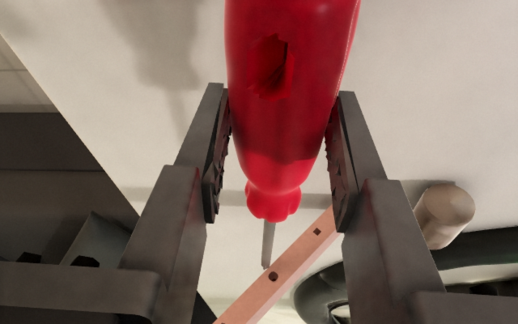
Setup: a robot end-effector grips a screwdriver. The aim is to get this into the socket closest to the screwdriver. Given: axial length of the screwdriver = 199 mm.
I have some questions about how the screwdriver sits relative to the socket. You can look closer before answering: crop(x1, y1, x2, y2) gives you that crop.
crop(210, 210, 310, 310)
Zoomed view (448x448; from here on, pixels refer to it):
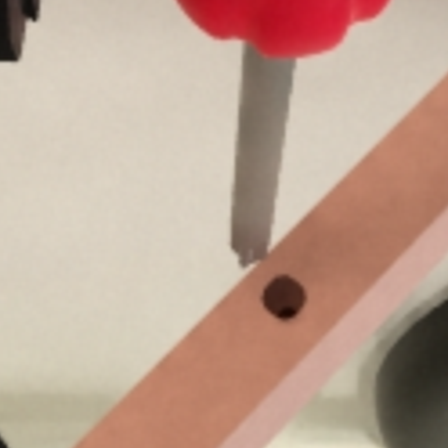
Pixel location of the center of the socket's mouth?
[283, 297]
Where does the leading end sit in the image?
[247, 261]
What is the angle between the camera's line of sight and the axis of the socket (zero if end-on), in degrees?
18°
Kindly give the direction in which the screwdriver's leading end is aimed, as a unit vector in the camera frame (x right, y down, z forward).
[-0.02, 0.56, 0.83]
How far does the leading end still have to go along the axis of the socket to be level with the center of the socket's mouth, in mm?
6 mm
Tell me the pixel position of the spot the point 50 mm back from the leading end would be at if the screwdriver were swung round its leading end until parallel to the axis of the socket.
[218, 120]
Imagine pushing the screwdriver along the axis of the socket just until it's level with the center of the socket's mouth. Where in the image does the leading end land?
[250, 275]
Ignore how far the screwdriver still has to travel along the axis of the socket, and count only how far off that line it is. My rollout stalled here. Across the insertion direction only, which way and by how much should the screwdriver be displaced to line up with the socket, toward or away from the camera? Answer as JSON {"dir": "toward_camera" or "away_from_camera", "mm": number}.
{"dir": "toward_camera", "mm": 4}
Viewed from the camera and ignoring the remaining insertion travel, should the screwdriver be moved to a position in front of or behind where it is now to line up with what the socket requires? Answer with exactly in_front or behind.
in_front
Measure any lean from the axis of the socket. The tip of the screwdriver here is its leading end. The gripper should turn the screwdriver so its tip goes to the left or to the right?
So the tip goes to the right.
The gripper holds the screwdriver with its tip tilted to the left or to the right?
The tip is tilted to the left.
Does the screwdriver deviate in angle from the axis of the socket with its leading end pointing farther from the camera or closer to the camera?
farther
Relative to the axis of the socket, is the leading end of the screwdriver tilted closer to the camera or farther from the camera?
farther
